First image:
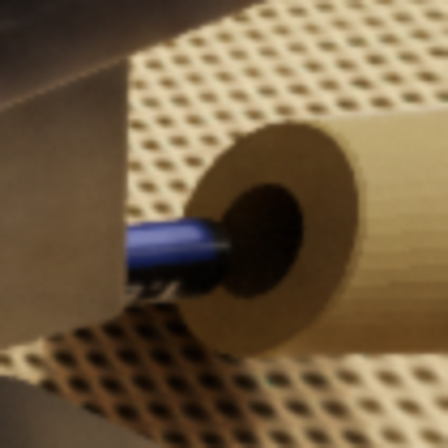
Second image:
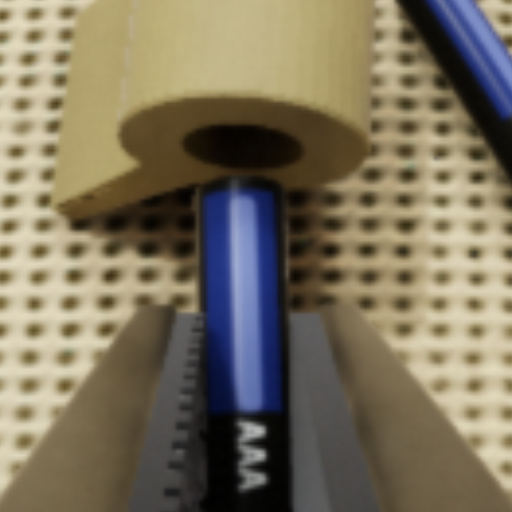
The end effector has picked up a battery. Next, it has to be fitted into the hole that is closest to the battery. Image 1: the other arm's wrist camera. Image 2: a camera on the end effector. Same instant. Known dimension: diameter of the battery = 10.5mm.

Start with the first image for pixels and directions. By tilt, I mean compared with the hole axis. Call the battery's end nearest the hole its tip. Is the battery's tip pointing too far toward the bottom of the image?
No
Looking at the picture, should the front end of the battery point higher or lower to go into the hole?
lower
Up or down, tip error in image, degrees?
Up 4°
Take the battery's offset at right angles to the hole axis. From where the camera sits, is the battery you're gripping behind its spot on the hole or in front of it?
Behind
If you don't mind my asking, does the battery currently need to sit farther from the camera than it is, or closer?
closer
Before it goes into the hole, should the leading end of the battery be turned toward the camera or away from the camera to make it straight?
toward
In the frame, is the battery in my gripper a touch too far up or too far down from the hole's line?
down
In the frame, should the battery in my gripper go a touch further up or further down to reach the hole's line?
up
